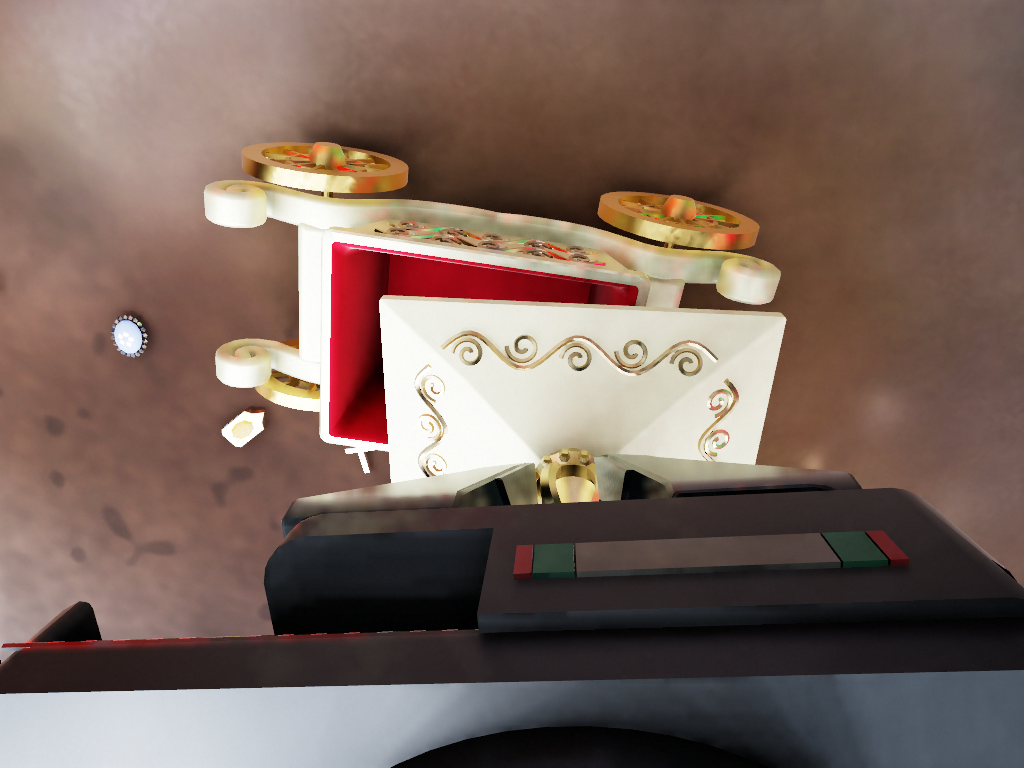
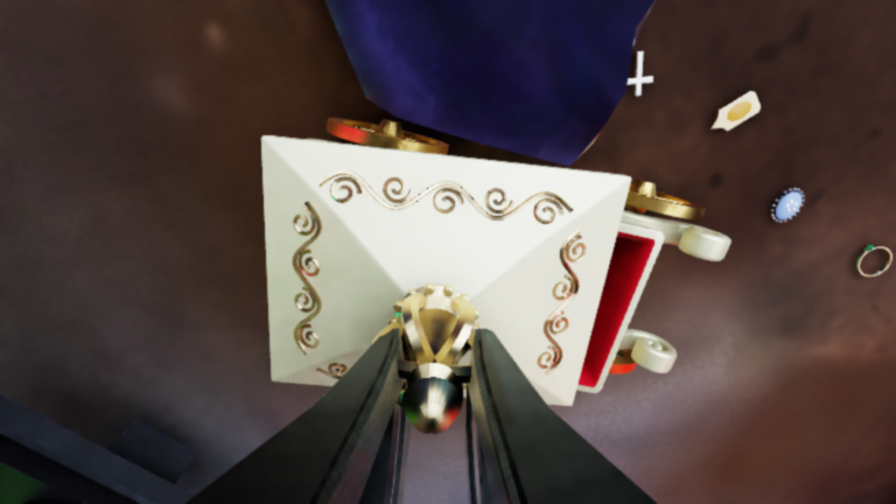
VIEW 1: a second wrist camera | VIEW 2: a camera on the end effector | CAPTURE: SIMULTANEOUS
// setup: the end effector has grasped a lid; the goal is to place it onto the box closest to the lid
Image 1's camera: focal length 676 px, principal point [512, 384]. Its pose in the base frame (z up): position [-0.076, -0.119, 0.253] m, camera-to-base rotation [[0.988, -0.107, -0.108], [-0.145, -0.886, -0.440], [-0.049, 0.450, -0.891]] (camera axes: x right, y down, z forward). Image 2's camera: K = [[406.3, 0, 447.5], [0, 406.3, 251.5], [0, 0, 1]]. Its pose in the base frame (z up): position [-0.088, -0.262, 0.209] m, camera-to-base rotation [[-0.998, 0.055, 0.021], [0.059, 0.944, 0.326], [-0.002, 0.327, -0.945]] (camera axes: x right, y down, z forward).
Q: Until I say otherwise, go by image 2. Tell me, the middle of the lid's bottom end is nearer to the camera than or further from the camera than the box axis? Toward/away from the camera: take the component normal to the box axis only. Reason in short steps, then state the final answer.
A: Image 2: leading end at [436, 283], box at [513, 295]
Image 1: leading end at [570, 437], box at [473, 366]
Let g be the gap along the axis, d the offset away from image 2's camera, and s the offset to the right in image 2
s ≈ -24.1 mm
In image 2 it looks -10.6 mm out along the axis: 0.45 g + 0.88 d + 0.16 s = -10.6
In image 1 it looks 12.7 mm out along the axis: 0.44 g - 0.79 d + 0.42 s = 12.7
Solving: g = 19.9 mm, d = -17.8 mm
Answer: nearer
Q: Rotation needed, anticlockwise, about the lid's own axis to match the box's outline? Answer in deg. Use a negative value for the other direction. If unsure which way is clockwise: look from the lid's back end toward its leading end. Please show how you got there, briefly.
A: Across its leading end, its midline runs from [271, 267] to [595, 298]
Matched to the box, that would run from [271, 249] to [589, 315]
So it's rolled about 7° anticlockwise
Answer: -7
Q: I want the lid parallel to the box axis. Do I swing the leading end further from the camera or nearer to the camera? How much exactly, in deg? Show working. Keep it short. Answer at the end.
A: Leading end at [436, 283]
50 mm back along its center line: [432, 394]
If it were straight, that would be at [428, 391]
The difference has a component of 3.2 px further from the camera
At about 4.54 px/mm, that's 3.2 / 4.54 = 0.7 mm
Its back end leans asin(0.7 / 50) = 1° that way, so its leading end points nearer to the camera
Answer: 1° further
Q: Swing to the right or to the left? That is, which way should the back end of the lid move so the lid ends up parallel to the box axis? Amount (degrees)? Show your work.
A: Leading end at [436, 283]
50 mm back along its center line: [432, 394]
If it were straight, that would be at [428, 391]
The difference has a component of 3.2 px to the right
At about 5.36 px/mm, that's 3.2 / 5.36 = 0.6 mm
Its back end leans asin(0.6 / 50) = 1° that way, so its leading end points to the left
Answer: 1° left
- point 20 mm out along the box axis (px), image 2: [522, 323]
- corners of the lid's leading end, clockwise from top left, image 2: [266, 134], [627, 175], [569, 399], [275, 375]
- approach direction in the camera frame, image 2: [0.00, -0.33, 0.95]
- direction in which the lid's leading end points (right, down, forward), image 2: [-0.01, -0.34, 0.94]
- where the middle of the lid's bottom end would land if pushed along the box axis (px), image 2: [438, 260]
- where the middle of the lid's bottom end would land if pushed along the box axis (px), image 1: [568, 401]
